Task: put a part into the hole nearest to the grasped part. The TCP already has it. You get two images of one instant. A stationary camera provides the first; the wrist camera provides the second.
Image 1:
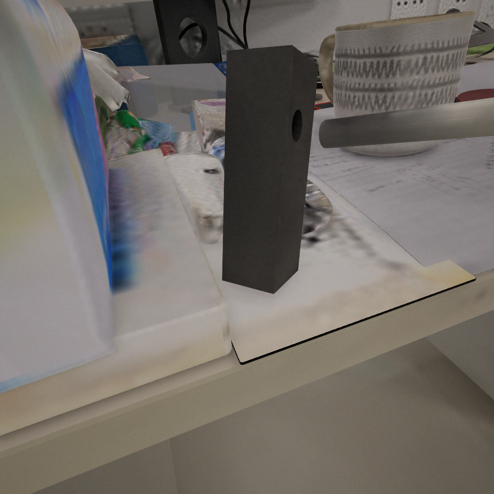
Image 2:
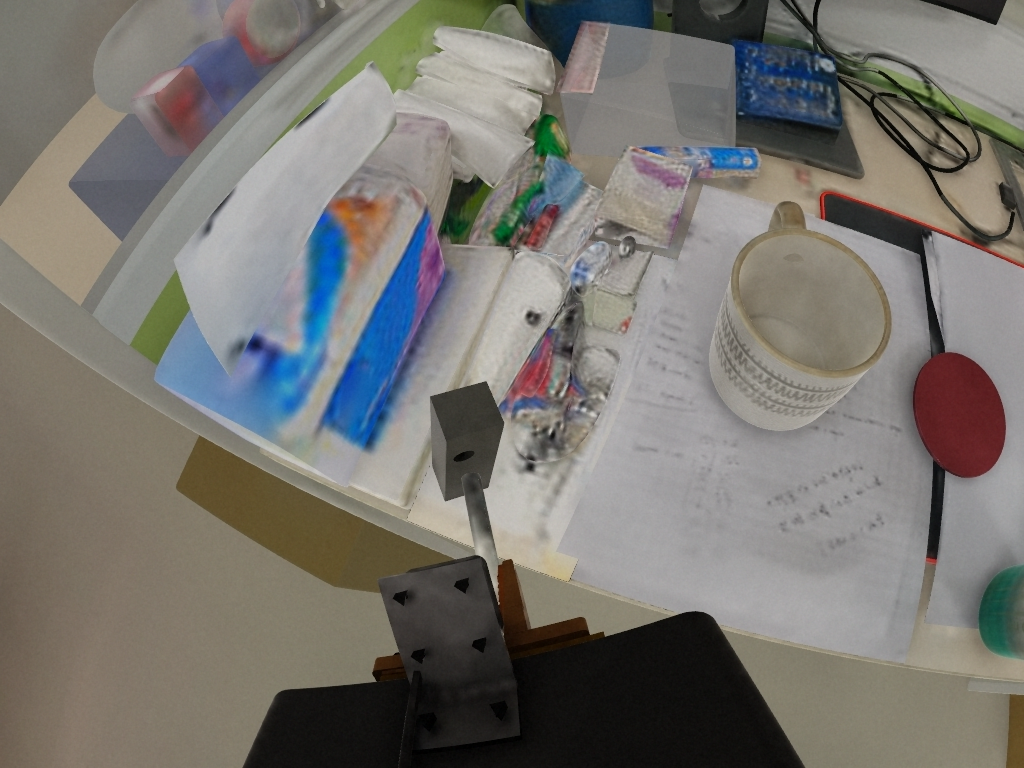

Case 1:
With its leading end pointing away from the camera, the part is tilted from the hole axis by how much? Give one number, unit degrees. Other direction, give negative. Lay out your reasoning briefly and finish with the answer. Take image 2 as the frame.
If it were straight, the part would be seen about 71° from end-on
It's seen about 63° from end-on
Its rear end leans 71 - 63 = 8° closer to the camera, so its leading end points farther from the camera
=> 8

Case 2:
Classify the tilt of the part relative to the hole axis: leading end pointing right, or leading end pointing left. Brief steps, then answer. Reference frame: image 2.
Leading end at (470, 476)
50 mm back along its center line: (491, 578)
If it were straight, that would be at (510, 575)
The difference has a component of 17.9 px left
At about 2.32 px/mm, that's 17.9 / 2.32 = 7.7 mm
Its rear end leans asin(7.7 / 50) = 9° that way, so its leading end points right
=> right

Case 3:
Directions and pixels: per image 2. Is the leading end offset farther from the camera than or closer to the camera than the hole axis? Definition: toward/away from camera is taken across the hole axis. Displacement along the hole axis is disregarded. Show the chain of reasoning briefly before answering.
Image 2: leading end at (470, 476), hole at (464, 456)
Image 1: leading end at (323, 134), hole at (297, 126)
Let g be the gap along the axis, d the offset away from image 2's camera, and s the offset to the right in image 2
s ≈ -0.5 mm
In image 2 it looks 9.7 mm out along the axis: 0.93 g + 0.36 d = 9.7
In image 1 it looks 2.5 mm across the axis (down is positive): 0.99 d - 0.14 s = 2.5
Solving: g = 9.5 mm, d = 2.5 mm
=> farther
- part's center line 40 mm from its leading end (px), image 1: (468, 119)
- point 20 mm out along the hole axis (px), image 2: (478, 494)
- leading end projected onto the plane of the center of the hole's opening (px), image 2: (463, 458)
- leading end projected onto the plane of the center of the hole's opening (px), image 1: (296, 133)

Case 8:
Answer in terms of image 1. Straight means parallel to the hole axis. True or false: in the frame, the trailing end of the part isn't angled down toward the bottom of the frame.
True

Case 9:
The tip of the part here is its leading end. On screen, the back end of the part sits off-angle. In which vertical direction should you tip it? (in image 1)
Down
